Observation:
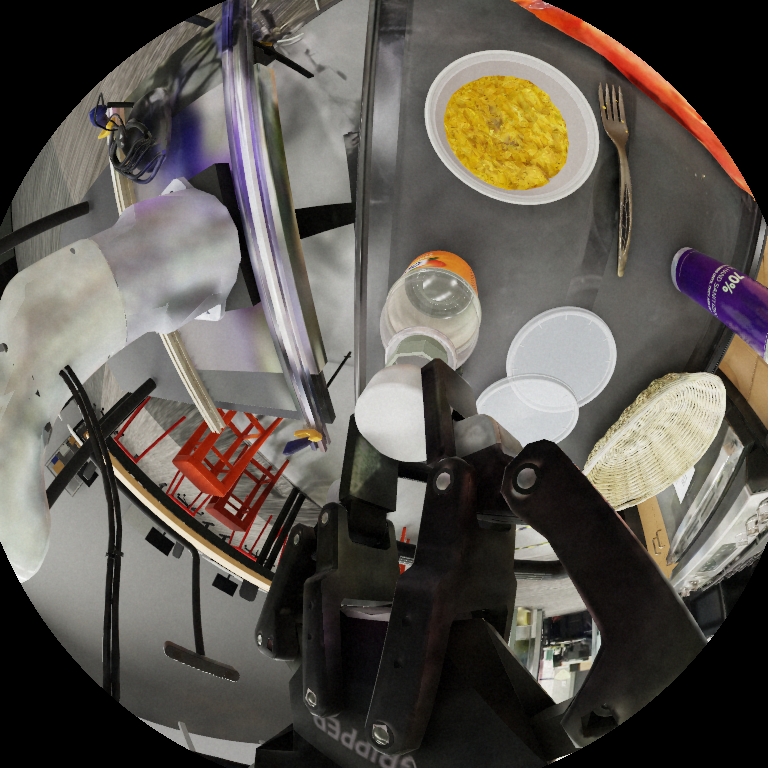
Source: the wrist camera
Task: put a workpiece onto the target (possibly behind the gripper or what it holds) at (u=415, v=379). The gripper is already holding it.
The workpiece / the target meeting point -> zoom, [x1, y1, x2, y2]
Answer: [320, 290, 500, 470]
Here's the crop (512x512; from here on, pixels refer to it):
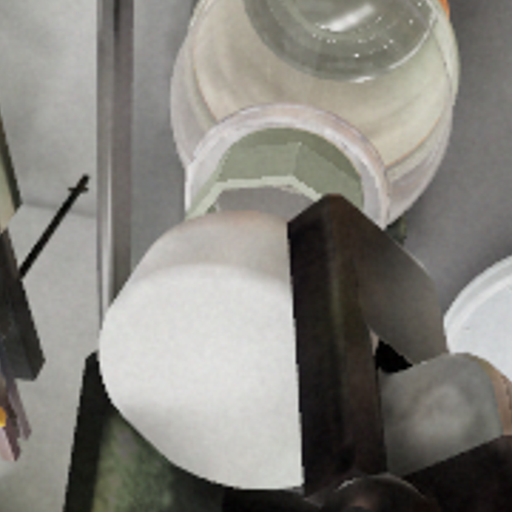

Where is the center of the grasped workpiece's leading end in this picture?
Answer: x=256, y=326

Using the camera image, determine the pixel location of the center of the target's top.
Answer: x=271, y=255

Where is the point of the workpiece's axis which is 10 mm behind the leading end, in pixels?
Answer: x=234, y=372

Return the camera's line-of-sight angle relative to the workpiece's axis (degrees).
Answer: 38.3°

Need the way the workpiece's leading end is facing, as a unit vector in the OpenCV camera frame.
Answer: [0.34, -0.50, 0.80]

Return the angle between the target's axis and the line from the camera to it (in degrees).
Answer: 36.7°

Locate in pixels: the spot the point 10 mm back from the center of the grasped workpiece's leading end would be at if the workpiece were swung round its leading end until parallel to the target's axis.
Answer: x=242, y=378

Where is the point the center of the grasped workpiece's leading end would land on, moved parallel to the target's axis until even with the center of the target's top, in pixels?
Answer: x=279, y=239

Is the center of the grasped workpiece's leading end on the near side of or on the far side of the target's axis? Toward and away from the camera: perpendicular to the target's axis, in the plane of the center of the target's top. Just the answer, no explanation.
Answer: Near side

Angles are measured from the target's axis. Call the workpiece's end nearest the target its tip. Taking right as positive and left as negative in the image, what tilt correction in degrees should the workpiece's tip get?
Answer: -6.4°

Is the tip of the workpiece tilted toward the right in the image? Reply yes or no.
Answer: yes

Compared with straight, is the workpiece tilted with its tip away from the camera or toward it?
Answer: It's tilted with its tip away from the camera.

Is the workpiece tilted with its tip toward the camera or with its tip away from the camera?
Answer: It's tilted 3.9° with its tip away from the camera.
